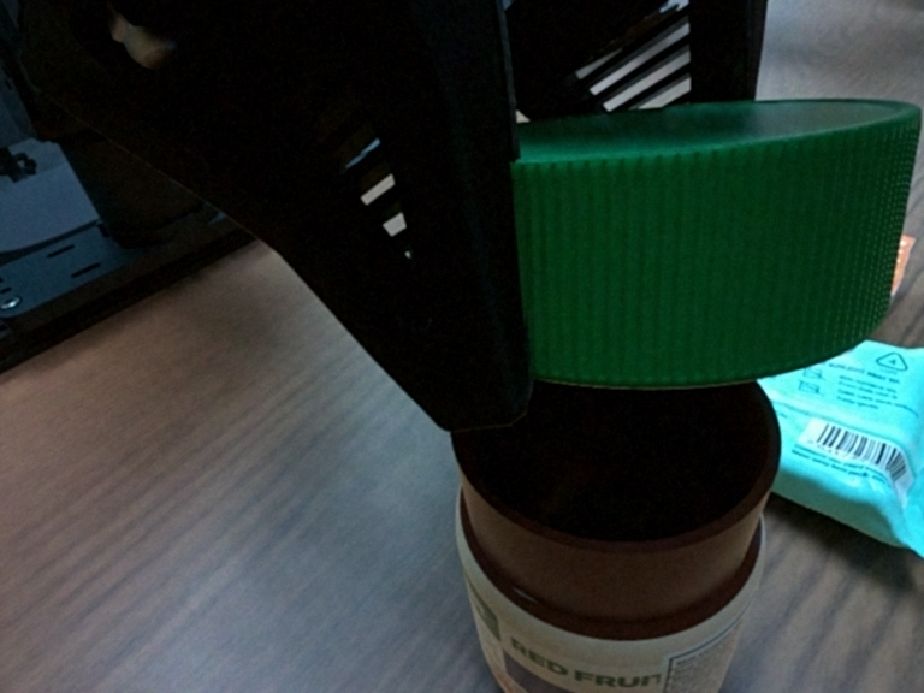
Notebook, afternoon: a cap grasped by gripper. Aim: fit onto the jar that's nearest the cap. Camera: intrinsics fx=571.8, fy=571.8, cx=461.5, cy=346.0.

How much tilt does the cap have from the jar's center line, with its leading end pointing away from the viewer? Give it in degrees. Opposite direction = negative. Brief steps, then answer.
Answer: If it were straight, the cap would be seen about 56° from end-on
It's seen about 71° from end-on
Its upper end leans 71 - 56 = 15° away from the viewer, so its leading end points toward the viewer
Answer: -15
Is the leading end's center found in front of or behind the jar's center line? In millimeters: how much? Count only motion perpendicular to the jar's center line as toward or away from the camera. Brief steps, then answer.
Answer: Leading end at (626, 286), jar at (605, 410)
Gap along the axis ≈ 25.8 mm
Pushed straight on, it lands at (619, 401)
Its miss has a component of 9.6 px away from the viewer
Scale that way ≈ 3.82 px/mm
Offset = 9.6 / 3.82 = 2.5 mm
Answer: behind, 2.5 mm
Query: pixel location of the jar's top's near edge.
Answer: (595, 553)
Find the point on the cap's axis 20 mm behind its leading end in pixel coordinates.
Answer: (629, 156)
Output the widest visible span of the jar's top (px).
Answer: 330 px
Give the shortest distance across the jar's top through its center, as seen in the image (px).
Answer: 234 px
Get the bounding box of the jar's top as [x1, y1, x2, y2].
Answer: [451, 316, 781, 551]
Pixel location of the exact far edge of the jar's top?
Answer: (611, 315)
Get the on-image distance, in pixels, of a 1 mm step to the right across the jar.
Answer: 5.6
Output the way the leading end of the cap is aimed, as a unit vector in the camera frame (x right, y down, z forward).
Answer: [0.10, 0.91, 0.41]
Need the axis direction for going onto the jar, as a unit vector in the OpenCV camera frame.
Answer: [0.13, 0.77, 0.62]
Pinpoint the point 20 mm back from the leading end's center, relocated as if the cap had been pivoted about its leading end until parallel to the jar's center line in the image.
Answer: (634, 165)
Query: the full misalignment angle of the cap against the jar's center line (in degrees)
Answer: 15°
